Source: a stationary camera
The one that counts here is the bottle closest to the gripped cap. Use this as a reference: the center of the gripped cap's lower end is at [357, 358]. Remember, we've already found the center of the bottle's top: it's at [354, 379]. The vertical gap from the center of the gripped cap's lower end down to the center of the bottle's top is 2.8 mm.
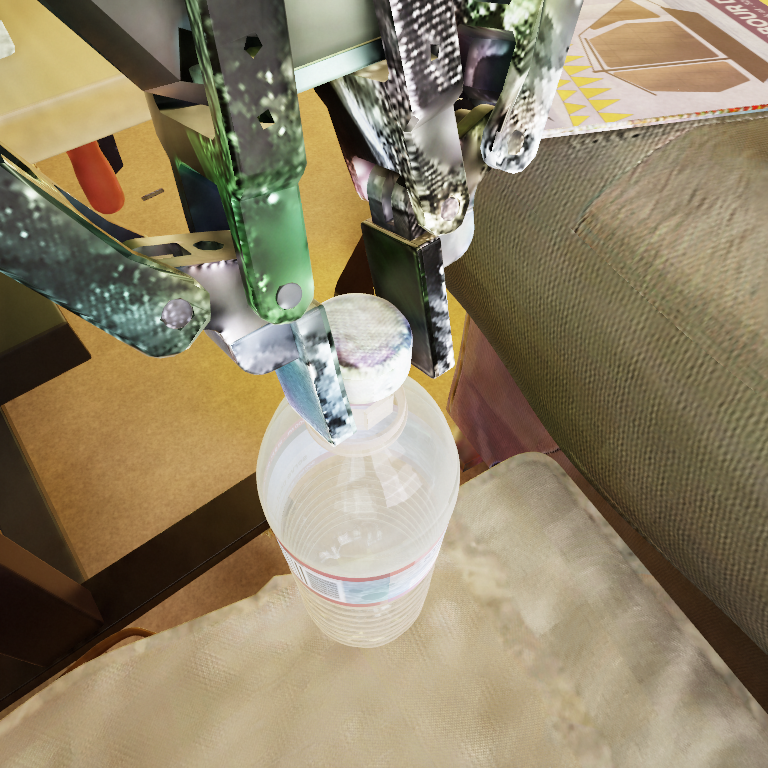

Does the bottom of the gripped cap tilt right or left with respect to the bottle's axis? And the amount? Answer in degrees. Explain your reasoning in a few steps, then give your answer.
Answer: Bottom at [357, 358]
10 mm back along its center line: [356, 333]
If it were straight, that would be at [355, 333]
The difference has a component of 1.0 px right
At about 4.26 px/mm, that's 1.0 / 4.26 = 0.2 mm
Its upper end leans asin(0.2 / 10) = 1° that way, so its bottom points left
=> Left, 1 deg

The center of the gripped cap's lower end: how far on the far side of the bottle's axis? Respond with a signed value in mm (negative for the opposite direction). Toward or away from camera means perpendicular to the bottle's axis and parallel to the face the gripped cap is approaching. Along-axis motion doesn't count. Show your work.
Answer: Bottom at [357, 358], bottle at [354, 379]
Gap along the axis ≈ 2.8 mm
Pushed straight on, it lands at [357, 365]
Its miss has a component of 13.6 px away from the camera
Scale that way ≈ 3.26 px/mm
Offset = 13.6 / 3.26 = 4.2 mm
=> 4.2

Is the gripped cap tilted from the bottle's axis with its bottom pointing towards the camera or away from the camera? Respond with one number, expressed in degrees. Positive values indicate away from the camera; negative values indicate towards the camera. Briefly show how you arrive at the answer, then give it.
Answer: If it were straight, the gripped cap would be seen about 36° from end-on
It's seen about 36° from end-on
Its upper end leans 36 - 36 = 0°
=> 0
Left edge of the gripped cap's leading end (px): [302, 360]
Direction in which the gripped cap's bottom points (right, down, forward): [-0.04, 0.55, 0.83]
